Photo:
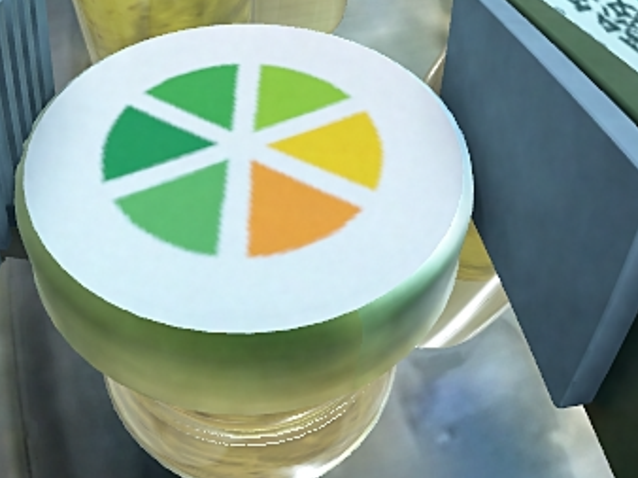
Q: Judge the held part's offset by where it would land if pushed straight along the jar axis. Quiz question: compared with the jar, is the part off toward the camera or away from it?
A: Away from it

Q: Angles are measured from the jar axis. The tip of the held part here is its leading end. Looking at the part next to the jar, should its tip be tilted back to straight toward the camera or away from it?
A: Its tip should be tilted back away from the camera.

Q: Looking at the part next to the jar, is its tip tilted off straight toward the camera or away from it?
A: Its tip is tilted off toward the camera.

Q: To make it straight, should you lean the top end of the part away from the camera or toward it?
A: toward
